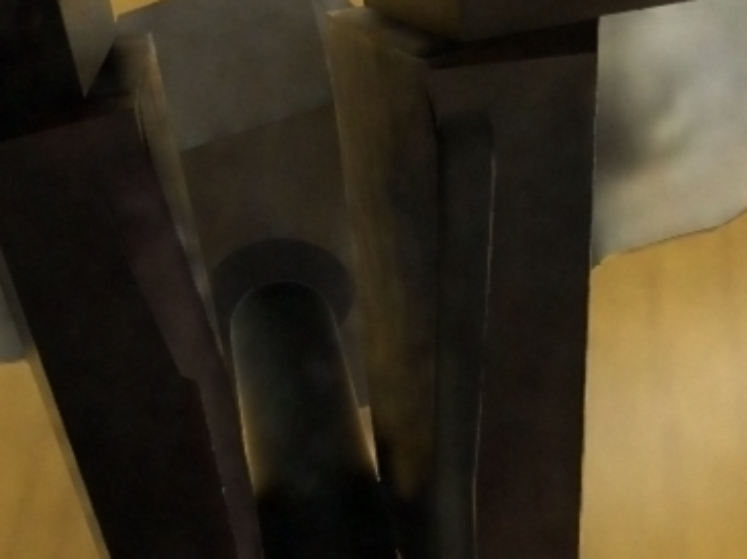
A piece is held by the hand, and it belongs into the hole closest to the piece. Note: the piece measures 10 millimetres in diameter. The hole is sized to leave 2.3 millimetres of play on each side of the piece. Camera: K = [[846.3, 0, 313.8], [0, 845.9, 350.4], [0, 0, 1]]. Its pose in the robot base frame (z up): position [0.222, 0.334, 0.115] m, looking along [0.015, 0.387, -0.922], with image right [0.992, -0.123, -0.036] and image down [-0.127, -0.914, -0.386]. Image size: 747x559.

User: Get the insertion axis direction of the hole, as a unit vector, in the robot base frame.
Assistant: [0.00, 0.92, -0.40]
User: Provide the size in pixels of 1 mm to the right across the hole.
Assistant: 10.3
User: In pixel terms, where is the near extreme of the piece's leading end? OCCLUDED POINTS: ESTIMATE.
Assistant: (275, 270)
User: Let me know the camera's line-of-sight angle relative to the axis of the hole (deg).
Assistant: 40 deg
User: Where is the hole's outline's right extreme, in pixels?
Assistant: (353, 291)
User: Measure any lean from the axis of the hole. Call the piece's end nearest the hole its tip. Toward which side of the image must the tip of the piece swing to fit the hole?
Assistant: Right
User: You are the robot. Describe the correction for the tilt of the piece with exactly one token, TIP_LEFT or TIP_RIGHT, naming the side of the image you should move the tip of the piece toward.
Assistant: TIP_RIGHT
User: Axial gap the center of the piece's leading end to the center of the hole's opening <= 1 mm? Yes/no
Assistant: yes
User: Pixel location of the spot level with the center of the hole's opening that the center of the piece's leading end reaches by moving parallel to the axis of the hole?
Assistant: (278, 304)
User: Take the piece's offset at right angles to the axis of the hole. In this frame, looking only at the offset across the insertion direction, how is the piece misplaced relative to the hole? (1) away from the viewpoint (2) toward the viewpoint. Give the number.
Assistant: 1
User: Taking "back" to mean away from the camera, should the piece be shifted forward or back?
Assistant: forward
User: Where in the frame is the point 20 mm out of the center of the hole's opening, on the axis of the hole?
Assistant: (296, 459)
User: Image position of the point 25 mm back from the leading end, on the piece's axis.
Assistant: (320, 518)
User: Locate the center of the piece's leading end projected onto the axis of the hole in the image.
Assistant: (279, 302)
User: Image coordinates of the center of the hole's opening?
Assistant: (279, 299)
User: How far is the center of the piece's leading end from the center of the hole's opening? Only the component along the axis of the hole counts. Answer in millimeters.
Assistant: 0.4 mm
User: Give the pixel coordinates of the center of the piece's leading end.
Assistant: (278, 307)
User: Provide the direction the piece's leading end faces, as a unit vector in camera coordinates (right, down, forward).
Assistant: [-0.16, -0.68, 0.71]
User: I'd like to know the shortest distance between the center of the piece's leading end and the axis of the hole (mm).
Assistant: 0.7 mm
